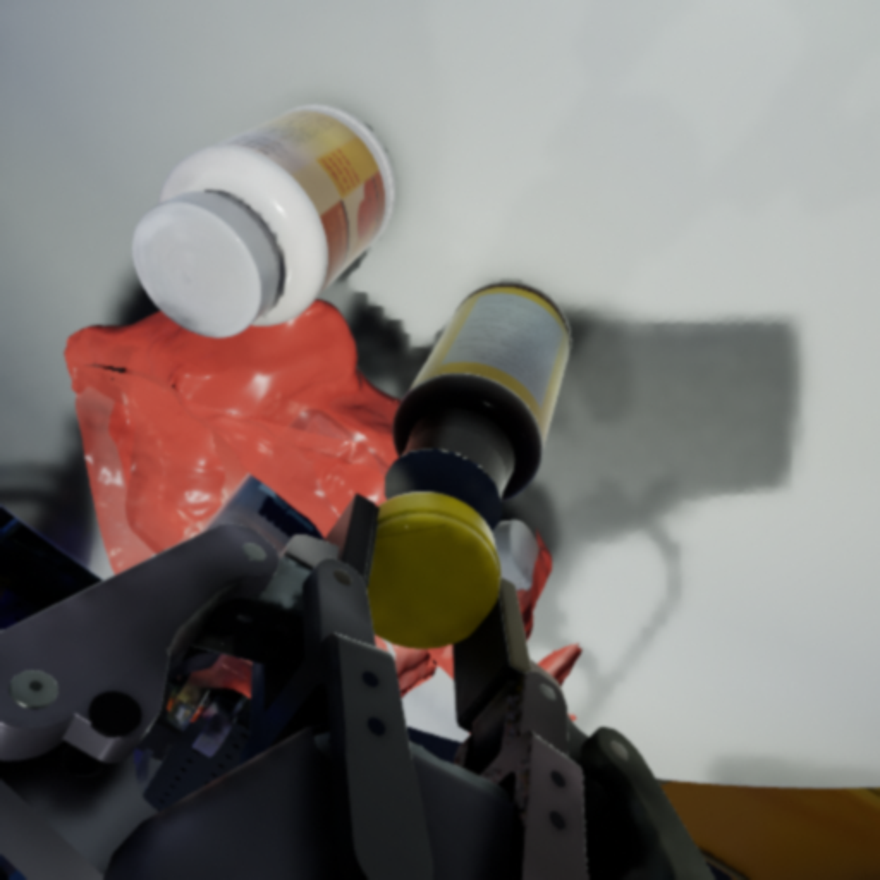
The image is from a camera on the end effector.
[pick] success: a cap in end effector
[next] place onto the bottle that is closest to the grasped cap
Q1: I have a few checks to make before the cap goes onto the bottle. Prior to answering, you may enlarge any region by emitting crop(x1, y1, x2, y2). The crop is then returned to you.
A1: crop(250, 400, 530, 680)
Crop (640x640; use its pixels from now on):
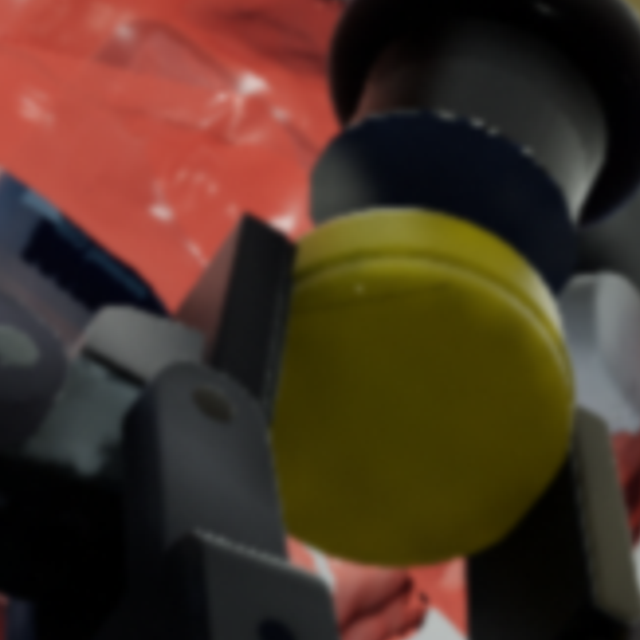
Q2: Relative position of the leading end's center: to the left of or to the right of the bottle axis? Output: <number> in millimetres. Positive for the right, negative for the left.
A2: +1.6
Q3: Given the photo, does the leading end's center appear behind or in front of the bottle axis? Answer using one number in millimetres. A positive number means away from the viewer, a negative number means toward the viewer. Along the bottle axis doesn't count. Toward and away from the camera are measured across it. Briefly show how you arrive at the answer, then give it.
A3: Leading end at (398, 357), bottle at (439, 226)
Gap along the axis ≈ 19.5 mm
Pushed straight on, it lands at (442, 251)
Its miss has a component of 22.2 px away from the viewer
Scale that way ≈ 5.62 px/mm
Offset = 22.2 / 5.62 = 4.0 mm
Answer: +4.0
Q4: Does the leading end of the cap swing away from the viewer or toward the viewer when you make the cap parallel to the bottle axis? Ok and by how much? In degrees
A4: 19° toward
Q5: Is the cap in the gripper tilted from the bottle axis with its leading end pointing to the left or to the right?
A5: Left
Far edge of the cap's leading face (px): (353, 489)
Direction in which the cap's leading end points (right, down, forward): [0.00, -0.37, 0.93]
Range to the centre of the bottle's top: 20.0 cm
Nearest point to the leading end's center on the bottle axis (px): (395, 331)
